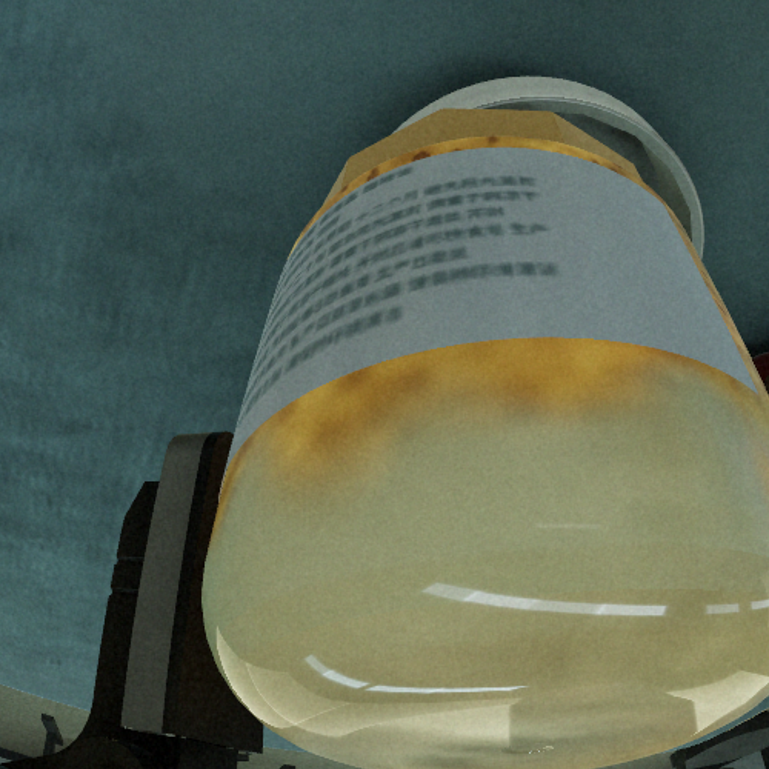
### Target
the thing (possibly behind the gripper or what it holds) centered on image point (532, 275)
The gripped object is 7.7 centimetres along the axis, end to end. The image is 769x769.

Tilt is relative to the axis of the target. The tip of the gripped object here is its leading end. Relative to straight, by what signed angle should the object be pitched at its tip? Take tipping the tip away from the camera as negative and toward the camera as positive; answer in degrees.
-2°

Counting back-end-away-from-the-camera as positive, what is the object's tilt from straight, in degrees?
2 degrees

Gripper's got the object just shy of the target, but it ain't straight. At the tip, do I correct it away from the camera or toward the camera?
Away

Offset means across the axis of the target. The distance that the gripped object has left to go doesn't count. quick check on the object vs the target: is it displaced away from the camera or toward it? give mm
toward the camera, 6.9 mm

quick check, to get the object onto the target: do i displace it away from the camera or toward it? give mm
away from the camera, 6.9 mm

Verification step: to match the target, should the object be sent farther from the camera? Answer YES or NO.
YES

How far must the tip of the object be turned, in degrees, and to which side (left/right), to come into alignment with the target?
4 degrees, left

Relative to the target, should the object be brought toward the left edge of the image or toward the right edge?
It should be brought toward the right edge.

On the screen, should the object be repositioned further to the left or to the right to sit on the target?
It should be repositioned further to the right.
